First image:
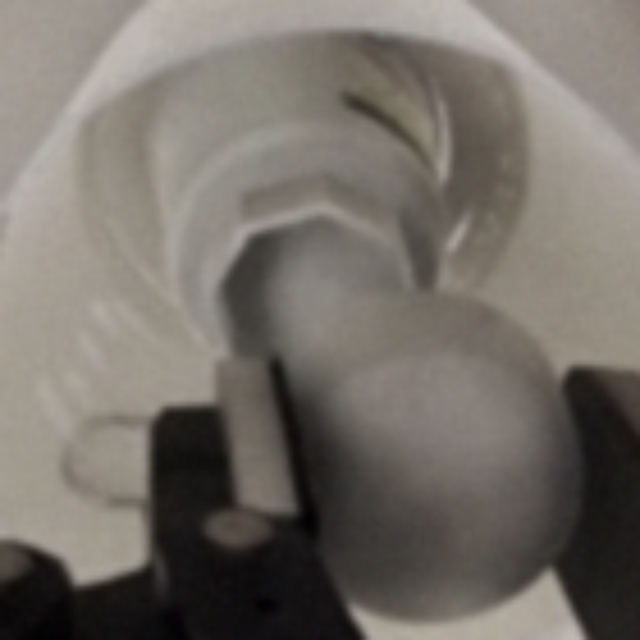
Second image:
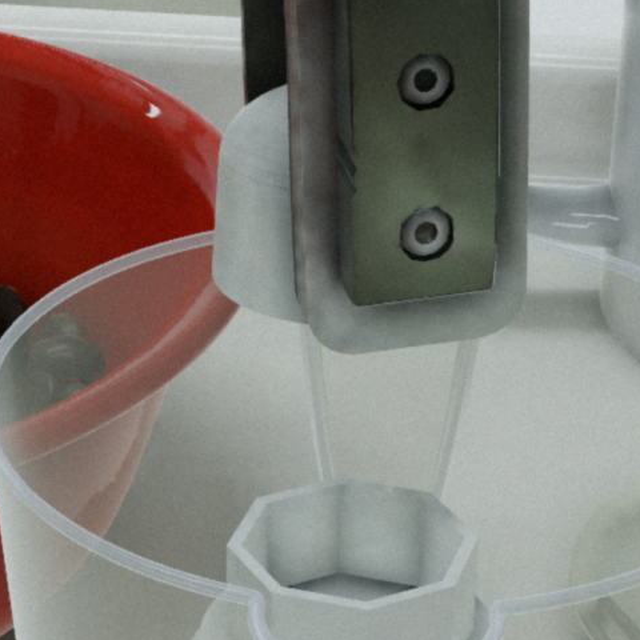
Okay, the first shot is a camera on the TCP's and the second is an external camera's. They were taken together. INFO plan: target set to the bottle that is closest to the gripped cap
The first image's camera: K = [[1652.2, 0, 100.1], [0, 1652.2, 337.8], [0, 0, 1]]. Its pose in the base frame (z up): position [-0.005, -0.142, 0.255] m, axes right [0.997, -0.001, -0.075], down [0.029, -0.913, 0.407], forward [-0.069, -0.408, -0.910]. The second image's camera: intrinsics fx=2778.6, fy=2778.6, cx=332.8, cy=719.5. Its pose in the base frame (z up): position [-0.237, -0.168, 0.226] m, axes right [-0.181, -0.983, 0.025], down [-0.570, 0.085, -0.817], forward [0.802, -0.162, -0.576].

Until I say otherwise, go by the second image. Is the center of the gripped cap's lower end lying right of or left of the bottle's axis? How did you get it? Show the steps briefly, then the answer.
Leading end at [369, 261], bottle at [353, 541]
Gap along the axis ≈ 27.5 mm
Pushed straight on, it lands at [361, 495]
Its miss has a component of 6.8 px right
Scale that way ≈ 9.44 px/mm
Offset = 6.8 / 9.44 = 0.7 mm
So: right
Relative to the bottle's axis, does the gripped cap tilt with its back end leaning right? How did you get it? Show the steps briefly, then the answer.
Leading end at [369, 261]
10 mm back along its center line: [365, 167]
If it were straight, that would be at [373, 169]
The difference has a component of 7.3 px left
At about 10.03 px/mm, that's 7.3 / 10.03 = 0.7 mm
Its back end leans asin(0.7 / 10) = 4° that way, so its leading end points right
So: no
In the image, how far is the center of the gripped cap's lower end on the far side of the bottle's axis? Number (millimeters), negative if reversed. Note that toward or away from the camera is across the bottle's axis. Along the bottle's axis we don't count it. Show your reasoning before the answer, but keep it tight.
The second image: leading end at [369, 261], bottle at [353, 541]
The first image: leading end at [410, 437], bottle at [311, 307]
Let g be the gap along the axis, d the offset away from the second image's camera, and s the offset to the right in the second image
s ≈ 0.7 mm
In the second image it looks 28.4 mm out along the axis: 0.85 g + 0.52 d = 28.4
In the first image it looks 8.6 mm across the axis (right is positive): 0.94 d - 0.35 s = 8.6
Solving: g = 27.7 mm, d = 9.4 mm
So: +9.4
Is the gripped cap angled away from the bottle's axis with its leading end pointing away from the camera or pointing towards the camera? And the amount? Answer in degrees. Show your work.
Leading end at [369, 261]
10 mm back along its center line: [365, 167]
If it were straight, that would be at [373, 169]
The difference has a component of 2.1 px away from the camera
At about 4.14 px/mm, that's 2.1 / 4.14 = 0.5 mm
Its back end leans asin(0.5 / 10) = 3° that way, so its leading end points towards the camera
So: towards, 3 deg
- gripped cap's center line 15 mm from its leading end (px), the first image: [436, 502]
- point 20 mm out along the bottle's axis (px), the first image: [319, 380]
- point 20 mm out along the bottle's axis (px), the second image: [358, 370]
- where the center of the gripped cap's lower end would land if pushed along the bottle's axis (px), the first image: [387, 330]
